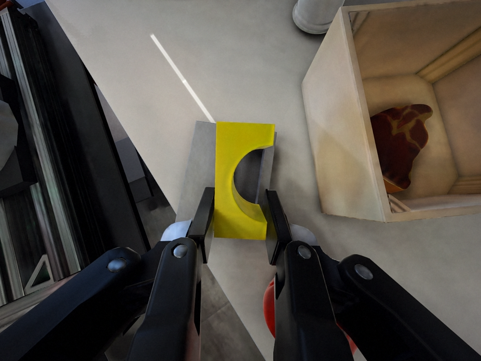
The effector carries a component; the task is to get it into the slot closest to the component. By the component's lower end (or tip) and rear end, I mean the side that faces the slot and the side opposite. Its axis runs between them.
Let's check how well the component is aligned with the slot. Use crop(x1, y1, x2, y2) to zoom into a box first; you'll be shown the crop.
crop(190, 110, 340, 260)
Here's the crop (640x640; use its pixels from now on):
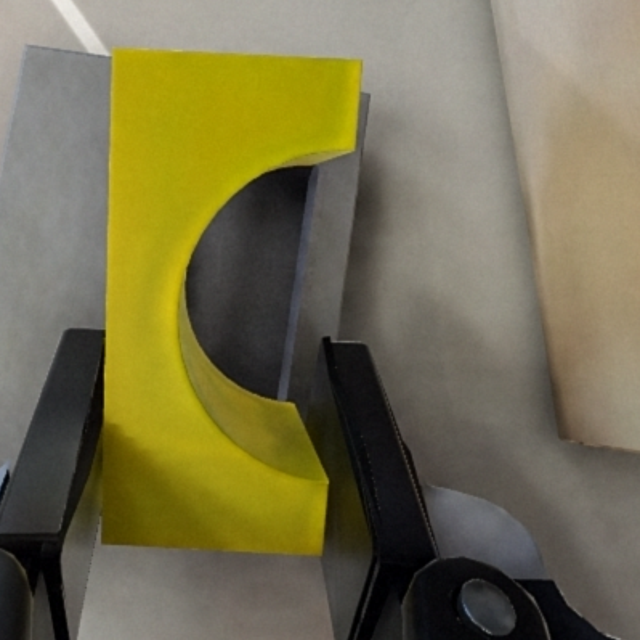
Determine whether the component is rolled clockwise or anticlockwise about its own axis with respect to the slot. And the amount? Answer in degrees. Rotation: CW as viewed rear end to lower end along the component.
6° anticlockwise
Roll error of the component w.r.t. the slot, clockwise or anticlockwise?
Anticlockwise
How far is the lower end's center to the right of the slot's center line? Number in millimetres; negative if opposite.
-0.4
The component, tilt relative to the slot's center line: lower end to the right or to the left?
Left
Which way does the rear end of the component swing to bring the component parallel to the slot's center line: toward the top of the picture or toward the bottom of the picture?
Up
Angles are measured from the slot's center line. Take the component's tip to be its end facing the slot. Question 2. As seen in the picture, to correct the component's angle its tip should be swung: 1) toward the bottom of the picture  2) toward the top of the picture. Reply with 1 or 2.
1
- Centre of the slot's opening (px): (221, 291)
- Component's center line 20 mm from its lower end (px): (221, 302)
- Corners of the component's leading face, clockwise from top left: (140, 93), (315, 103), (289, 456), (129, 449)
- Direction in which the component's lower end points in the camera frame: [-0.01, -0.16, 0.99]
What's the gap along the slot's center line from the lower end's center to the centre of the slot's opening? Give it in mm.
Hard to tell from nearly end-on: probably 3 to 15 mm. A side view would settle it.
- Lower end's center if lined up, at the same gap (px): (221, 282)
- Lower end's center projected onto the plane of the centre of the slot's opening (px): (219, 292)
